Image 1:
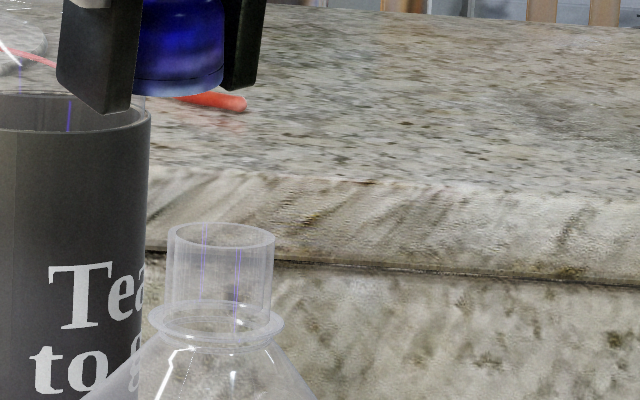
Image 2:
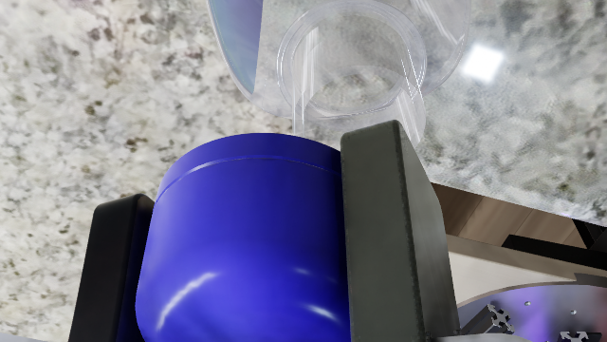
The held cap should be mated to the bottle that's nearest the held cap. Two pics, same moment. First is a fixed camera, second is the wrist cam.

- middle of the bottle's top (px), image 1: (221, 234)
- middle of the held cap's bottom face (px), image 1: (157, 75)
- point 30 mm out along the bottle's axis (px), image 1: (228, 109)
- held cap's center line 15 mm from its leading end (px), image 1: (159, 14)
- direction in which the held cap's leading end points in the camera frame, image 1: [-0.07, 0.93, 0.37]
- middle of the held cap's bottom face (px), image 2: (271, 213)
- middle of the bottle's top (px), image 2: (358, 124)
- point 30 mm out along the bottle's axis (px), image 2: (373, 236)
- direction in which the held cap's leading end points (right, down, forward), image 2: [0.03, -0.73, 0.69]
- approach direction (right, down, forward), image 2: [-0.01, -0.62, 0.78]
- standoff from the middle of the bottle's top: 35.8 mm
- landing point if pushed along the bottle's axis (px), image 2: (277, 78)
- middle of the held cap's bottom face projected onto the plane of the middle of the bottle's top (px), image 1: (150, 224)

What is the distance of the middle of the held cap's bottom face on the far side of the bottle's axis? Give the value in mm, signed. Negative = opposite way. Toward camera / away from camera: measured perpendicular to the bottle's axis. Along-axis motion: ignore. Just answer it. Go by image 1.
6.2

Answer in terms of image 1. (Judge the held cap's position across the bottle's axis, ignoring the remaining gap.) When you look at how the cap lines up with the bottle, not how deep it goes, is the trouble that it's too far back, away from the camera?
Yes

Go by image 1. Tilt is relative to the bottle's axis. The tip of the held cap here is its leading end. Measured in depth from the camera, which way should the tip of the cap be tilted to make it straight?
Toward the camera

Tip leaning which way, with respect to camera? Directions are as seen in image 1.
Away from the camera.

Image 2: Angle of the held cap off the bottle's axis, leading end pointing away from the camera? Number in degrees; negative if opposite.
-8

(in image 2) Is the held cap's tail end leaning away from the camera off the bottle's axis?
yes
